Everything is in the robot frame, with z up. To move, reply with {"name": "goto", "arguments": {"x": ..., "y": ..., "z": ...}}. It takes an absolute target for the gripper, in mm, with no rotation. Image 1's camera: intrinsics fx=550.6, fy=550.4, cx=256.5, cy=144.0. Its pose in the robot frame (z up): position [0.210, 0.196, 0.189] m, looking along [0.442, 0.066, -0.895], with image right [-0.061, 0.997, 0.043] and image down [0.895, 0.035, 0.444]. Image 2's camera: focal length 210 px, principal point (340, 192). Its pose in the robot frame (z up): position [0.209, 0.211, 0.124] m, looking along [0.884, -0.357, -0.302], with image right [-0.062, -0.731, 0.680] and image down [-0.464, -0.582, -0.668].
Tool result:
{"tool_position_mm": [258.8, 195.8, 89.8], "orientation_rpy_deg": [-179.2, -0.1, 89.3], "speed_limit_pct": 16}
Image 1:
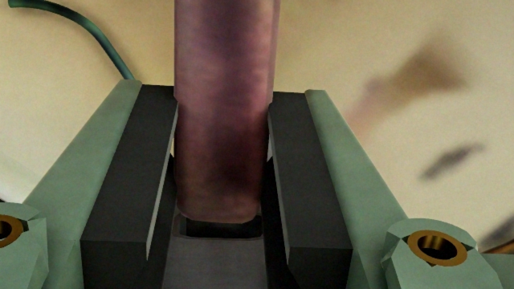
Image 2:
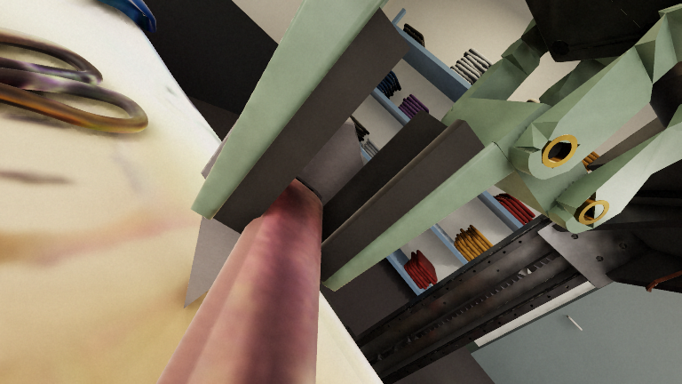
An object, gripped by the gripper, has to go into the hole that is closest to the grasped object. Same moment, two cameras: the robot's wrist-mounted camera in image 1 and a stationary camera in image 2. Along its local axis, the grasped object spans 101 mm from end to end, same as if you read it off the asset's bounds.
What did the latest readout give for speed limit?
16%
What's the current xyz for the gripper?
[258.8, 195.8, 89.8]
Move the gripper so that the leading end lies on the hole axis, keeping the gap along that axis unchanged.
{"name": "goto", "arguments": {"x": 258.8, "y": 196.2, "z": 87.2}}
